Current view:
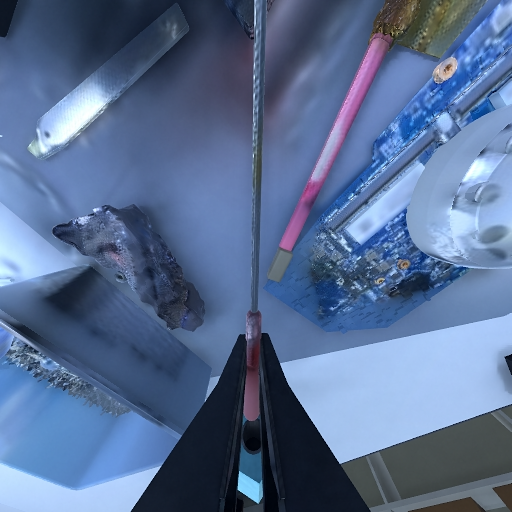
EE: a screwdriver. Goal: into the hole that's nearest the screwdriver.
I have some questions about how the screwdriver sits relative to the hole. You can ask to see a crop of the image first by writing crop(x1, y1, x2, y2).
crop(180, 360, 300, 480)
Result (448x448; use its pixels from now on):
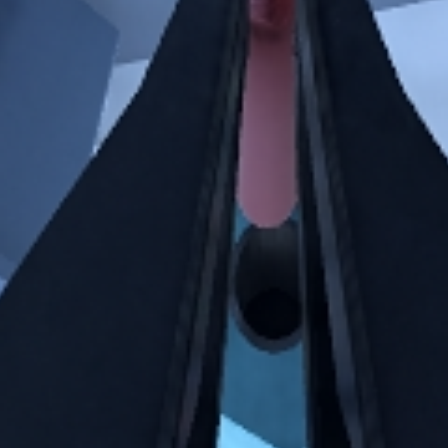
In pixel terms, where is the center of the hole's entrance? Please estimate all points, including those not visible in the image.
(274, 278)
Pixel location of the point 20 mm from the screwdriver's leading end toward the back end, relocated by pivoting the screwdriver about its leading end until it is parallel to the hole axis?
(268, 123)
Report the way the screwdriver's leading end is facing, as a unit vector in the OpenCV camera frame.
[-0.02, 0.95, 0.31]
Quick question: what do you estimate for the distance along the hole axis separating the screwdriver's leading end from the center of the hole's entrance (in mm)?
23.0
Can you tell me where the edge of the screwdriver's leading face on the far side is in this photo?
(268, 157)
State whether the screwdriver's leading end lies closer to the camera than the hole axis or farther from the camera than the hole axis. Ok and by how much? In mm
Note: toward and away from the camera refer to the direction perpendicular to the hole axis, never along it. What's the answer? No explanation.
2.0 mm farther
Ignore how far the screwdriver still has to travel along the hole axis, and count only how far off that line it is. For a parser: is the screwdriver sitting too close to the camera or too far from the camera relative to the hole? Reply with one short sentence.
It is too far from the camera.
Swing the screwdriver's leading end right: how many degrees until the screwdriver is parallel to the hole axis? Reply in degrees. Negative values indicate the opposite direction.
0
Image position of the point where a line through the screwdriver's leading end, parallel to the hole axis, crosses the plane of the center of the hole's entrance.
(266, 263)
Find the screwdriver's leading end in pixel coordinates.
(267, 193)
